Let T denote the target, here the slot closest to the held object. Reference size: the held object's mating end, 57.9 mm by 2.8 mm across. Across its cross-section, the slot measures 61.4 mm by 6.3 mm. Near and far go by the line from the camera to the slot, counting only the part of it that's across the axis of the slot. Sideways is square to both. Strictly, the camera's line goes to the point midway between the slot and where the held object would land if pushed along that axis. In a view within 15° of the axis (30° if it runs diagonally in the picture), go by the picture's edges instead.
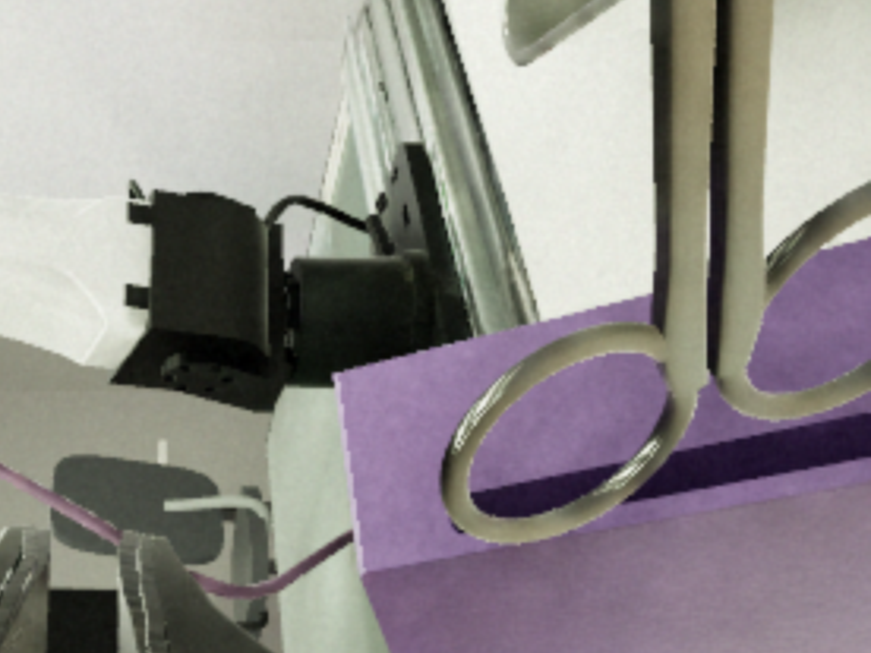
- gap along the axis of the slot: 8.7 mm
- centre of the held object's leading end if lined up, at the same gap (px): [715, 423]
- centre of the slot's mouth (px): [709, 465]
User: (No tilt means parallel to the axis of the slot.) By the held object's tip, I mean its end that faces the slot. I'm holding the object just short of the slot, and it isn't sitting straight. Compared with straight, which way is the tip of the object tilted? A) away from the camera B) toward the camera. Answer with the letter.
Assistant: B
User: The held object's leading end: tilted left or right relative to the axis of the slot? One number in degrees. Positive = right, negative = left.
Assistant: 3
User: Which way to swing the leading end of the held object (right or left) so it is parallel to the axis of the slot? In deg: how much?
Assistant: left, 3 degrees
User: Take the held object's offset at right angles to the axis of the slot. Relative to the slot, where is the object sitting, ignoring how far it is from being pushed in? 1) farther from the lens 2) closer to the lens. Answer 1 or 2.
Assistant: 2
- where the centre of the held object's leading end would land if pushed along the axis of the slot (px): [700, 502]
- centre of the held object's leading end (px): [705, 461]
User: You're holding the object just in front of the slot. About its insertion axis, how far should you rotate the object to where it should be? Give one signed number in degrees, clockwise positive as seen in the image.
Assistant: +18°
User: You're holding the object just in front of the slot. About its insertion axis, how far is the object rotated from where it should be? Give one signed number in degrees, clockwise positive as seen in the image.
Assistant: -18°
